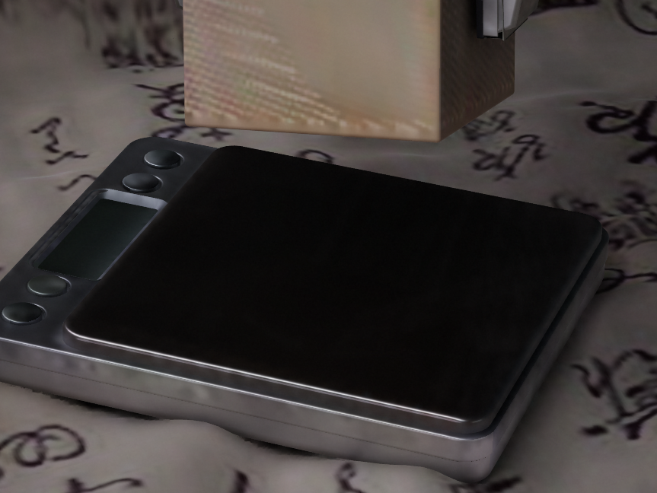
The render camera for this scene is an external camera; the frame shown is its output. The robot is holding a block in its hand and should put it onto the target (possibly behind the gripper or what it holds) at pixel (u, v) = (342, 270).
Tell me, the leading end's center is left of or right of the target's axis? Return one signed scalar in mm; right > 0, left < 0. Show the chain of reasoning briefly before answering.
Leading end at (353, 110), target at (342, 270)
Gap along the axis ≈ 37.8 mm
Pushed straight on, it lands at (346, 255)
Its miss has a component of 3.1 px right
Scale that way ≈ 4.3 px/mm
Offset = 3.1 / 4.3 = 0.7 mm
=> 0.7
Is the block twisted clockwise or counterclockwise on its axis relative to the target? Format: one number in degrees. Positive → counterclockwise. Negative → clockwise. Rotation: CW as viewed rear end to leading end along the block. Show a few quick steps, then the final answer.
Across its leading end, its midline runs from (231, 102) to (479, 118)
Matched to the target, that would run from (231, 102) to (479, 118)
So it's rolled about 0°
=> 0
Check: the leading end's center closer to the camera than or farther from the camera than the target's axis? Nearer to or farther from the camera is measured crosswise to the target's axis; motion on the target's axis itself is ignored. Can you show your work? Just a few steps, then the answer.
Leading end at (353, 110), target at (342, 270)
Gap along the axis ≈ 37.8 mm
Pushed straight on, it lands at (346, 255)
Its miss has a component of 15.7 px farther from the camera
Scale that way ≈ 2.11 px/mm
Offset = 15.7 / 2.11 = 7.4 mm
=> farther
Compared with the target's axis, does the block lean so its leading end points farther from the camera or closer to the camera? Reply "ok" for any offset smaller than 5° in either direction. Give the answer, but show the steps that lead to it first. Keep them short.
If it were straight, the block would be seen about 63° from end-on
It's seen about 79° from end-on
Its rear end leans 79 - 63 = 16° farther from the camera, so its leading end points closer to the camera
=> closer
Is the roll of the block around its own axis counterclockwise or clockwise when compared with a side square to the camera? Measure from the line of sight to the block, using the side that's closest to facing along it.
clockwise
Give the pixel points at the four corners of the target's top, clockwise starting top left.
(220, 138), (609, 217), (484, 424), (53, 328)
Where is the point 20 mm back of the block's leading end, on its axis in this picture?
(353, 23)
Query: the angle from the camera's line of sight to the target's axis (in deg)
60°
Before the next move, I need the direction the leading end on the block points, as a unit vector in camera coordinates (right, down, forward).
[0.00, 0.97, 0.25]
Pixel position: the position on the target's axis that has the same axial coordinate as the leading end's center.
(349, 125)
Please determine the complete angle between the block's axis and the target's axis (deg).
16°
